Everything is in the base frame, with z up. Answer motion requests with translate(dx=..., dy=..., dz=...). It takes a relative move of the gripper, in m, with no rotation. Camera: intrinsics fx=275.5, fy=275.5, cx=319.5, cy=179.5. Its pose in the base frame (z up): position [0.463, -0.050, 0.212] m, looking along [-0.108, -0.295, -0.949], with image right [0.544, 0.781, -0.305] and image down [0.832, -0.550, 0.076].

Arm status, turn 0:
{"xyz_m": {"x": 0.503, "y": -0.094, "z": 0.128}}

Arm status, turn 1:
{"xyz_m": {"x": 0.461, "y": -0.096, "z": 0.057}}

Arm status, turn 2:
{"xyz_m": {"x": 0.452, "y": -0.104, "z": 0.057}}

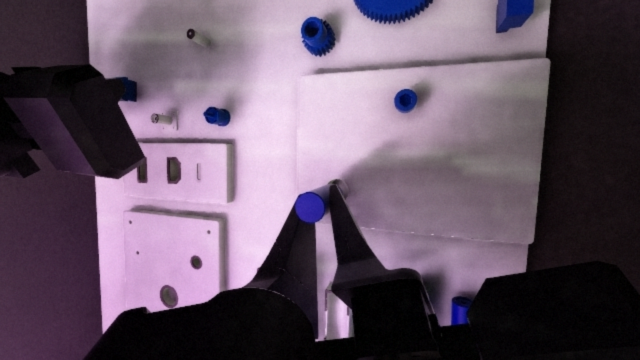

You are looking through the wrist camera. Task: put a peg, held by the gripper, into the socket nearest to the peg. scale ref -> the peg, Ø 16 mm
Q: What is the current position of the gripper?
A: {"x": 0.452, "y": -0.104, "z": 0.057}
